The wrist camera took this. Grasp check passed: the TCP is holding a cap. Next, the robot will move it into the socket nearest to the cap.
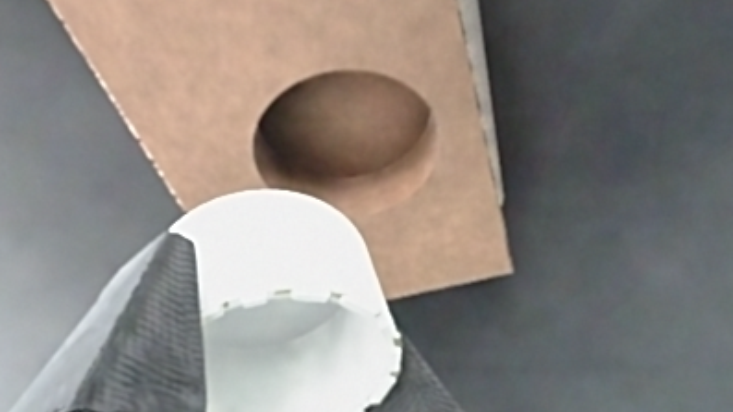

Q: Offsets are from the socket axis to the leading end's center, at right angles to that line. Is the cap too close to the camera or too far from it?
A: Too close
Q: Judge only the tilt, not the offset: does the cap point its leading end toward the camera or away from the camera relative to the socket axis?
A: away
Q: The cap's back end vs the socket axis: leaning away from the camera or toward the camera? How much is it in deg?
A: 3° toward
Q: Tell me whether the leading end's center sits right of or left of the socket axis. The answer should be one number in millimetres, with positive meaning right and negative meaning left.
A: -13.4
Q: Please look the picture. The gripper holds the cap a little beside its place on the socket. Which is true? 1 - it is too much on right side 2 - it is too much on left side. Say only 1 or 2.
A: 2
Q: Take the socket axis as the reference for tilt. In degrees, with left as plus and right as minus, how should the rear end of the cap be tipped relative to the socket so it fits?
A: +10°
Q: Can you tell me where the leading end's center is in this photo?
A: (257, 272)
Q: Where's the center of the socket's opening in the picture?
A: (345, 150)
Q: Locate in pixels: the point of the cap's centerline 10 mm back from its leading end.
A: (267, 328)
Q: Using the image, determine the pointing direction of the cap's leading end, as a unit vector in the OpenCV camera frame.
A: [-0.17, -0.68, 0.71]
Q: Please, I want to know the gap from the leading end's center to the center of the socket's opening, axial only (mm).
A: 29.1
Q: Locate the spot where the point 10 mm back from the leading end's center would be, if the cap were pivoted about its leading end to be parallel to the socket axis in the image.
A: (254, 331)
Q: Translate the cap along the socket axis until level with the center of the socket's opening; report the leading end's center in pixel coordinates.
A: (264, 139)
